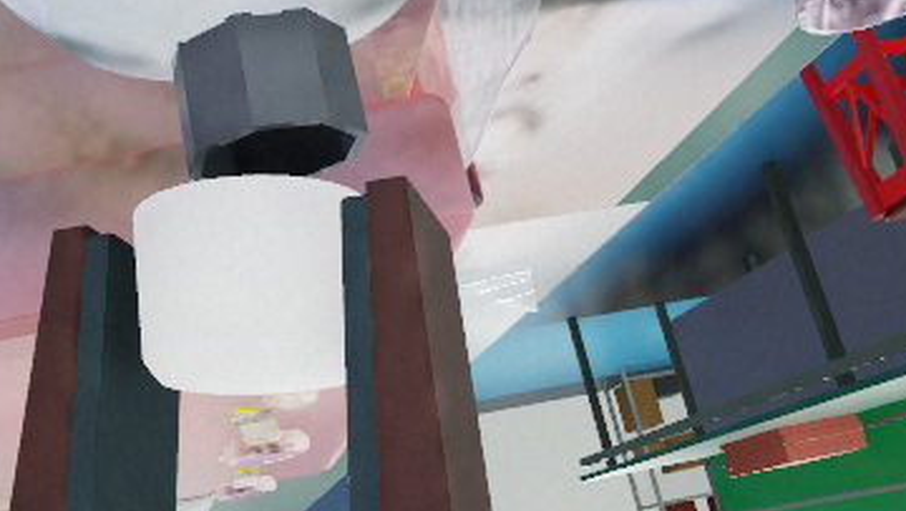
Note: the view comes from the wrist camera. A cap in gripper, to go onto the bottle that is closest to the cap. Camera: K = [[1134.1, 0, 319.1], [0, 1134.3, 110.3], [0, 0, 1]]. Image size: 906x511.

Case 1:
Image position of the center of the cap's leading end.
[252, 215]

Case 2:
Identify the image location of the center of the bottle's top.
[277, 157]

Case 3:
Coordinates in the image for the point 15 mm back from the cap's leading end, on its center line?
[256, 341]

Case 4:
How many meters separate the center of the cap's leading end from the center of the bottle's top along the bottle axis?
0.0085 m

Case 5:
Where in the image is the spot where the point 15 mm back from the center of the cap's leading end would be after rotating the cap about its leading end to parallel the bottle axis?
[274, 339]

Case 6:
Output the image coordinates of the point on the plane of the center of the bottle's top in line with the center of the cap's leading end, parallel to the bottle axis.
[240, 150]

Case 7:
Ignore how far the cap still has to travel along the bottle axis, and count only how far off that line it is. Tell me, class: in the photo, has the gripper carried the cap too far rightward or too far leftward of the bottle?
It has carried it too far leftward.

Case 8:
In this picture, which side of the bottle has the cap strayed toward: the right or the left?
It has strayed toward the left.

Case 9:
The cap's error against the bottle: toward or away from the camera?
Toward

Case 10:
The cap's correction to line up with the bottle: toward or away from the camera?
Away

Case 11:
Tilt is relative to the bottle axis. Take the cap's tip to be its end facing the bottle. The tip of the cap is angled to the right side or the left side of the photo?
It is angled to the right side.
